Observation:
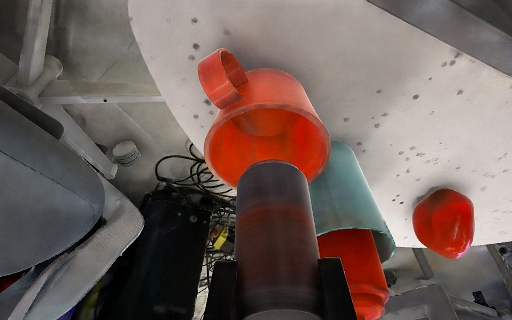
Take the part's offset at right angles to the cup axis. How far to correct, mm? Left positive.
1.3 mm
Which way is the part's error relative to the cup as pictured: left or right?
Right
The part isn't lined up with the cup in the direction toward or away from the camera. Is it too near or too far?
Too near
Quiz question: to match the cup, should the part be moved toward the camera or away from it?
Away from it
